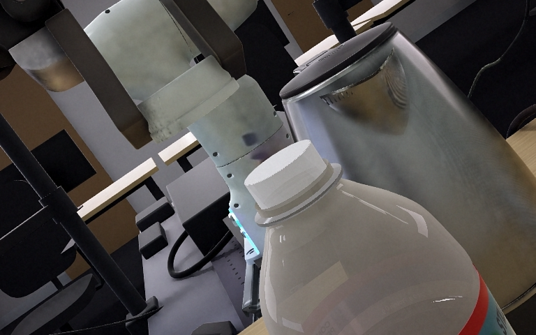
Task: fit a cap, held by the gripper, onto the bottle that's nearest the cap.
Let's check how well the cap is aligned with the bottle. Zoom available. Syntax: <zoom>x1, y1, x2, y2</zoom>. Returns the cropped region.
<zoom>80, 30, 340, 290</zoom>
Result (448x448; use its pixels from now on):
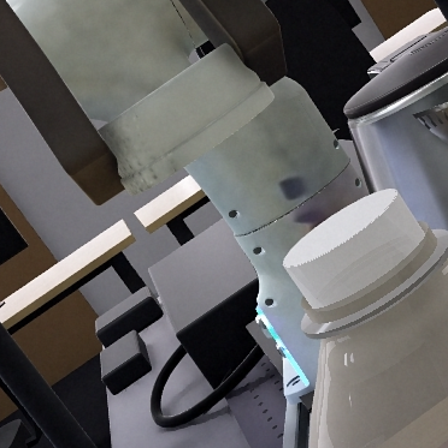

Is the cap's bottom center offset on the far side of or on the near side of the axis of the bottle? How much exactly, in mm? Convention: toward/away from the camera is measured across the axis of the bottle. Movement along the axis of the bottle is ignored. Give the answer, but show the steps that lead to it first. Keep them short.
Bottom at (203, 146), bottle at (338, 226)
Gap along the axis ≈ 22.8 mm
Pushed straight on, it lands at (281, 260)
Its miss has a component of 3.8 px to the far side
Scale that way ≈ 1.23 px/mm
Offset = 3.8 / 1.23 = 3.1 mm
Answer: 3.1 mm to the far side

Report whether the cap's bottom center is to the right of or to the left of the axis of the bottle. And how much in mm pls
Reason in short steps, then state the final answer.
Bottom at (203, 146), bottle at (338, 226)
Gap along the axis ≈ 22.8 mm
Pushed straight on, it lands at (281, 260)
Its miss has a component of 66.6 px left
Scale that way ≈ 6.07 px/mm
Offset = 66.6 / 6.07 = 11.0 mm
Answer: 11.0 mm left

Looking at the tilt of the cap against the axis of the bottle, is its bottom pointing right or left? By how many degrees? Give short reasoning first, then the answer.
Bottom at (203, 146)
10 mm back along its center line: (166, 94)
If it were straight, that would be at (167, 93)
The difference has a component of 0.9 px left
At about 6.28 px/mm, that's 0.9 / 6.28 = 0.1 mm
Its tail end leans asin(0.1 / 10) = 1° that way, so its bottom points right
Answer: 1° right
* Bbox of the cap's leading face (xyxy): [131, 96, 274, 196]
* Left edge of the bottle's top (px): (282, 264)
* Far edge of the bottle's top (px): (329, 216)
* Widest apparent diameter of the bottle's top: 134 px
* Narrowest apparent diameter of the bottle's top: 28 px
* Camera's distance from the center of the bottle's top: 16.2 cm
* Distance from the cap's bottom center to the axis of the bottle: 11.4 mm
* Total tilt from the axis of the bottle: 1°
